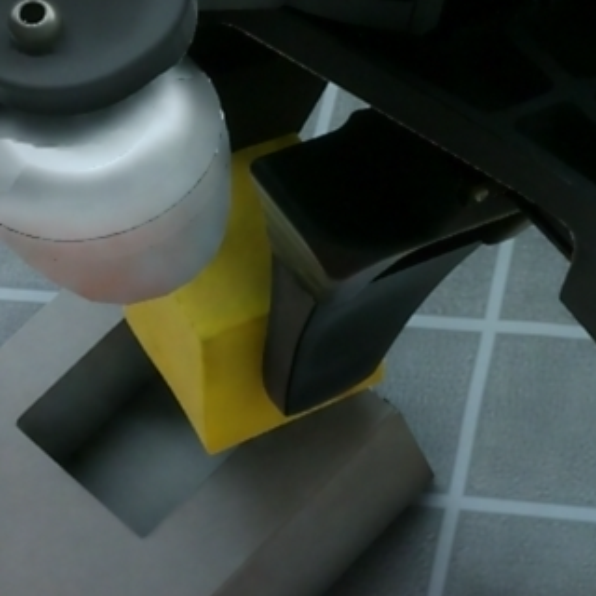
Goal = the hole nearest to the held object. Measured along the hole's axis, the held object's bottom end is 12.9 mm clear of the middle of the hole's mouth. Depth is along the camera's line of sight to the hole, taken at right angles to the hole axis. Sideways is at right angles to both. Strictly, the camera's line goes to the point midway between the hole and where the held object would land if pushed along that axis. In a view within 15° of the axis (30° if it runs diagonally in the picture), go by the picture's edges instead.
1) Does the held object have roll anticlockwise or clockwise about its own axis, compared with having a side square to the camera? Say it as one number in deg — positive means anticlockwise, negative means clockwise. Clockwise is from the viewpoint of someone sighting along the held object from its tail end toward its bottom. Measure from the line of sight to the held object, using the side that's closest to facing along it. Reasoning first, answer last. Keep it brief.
Across its bottom, its midline runs from (163, 386) to (339, 312)
Square to the camera, that would run from (154, 351) to (351, 345)
So it's rolled about 25° anticlockwise
So: 25
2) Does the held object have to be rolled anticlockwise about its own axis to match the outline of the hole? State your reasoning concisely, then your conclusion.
Across its bottom, its midline runs from (163, 386) to (339, 312)
Matched to the hole, that would run from (178, 405) to (325, 294)
So it's rolled about 15° clockwise
So: yes
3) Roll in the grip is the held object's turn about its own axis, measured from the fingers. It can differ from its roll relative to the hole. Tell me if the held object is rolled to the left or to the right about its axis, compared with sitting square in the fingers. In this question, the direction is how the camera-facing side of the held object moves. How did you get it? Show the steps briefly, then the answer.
Across its bottom, its midline runs from (163, 386) to (339, 312)
Square in the fingers, that would run from (168, 393) to (335, 305)
So it's rolled about 6° to the left
So: left
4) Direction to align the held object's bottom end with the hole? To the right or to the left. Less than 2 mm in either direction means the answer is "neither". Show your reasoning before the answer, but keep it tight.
Bottom at (253, 348), hole at (152, 406)
Gap along the axis ≈ 12.9 mm
Pushed straight in, it lands at (274, 381)
Its miss has a component of 113.5 px to the right
Scale that way ≈ 5.4 px/mm
Offset = 113.5 / 5.4 = 21.0 mm
So: left
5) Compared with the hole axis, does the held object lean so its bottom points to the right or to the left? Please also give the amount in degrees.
left, 16°
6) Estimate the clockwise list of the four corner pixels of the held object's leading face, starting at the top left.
(124, 316), (297, 245), (384, 381), (205, 460)
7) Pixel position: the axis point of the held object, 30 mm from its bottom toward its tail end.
(250, 250)
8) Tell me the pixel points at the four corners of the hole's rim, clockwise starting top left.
(12, 422), (164, 277), (296, 388), (140, 544)
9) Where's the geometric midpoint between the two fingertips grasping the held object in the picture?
(256, 313)
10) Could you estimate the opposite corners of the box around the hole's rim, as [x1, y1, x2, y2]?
[12, 277, 296, 544]
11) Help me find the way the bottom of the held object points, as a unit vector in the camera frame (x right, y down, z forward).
[-0.08, 0.57, 0.82]
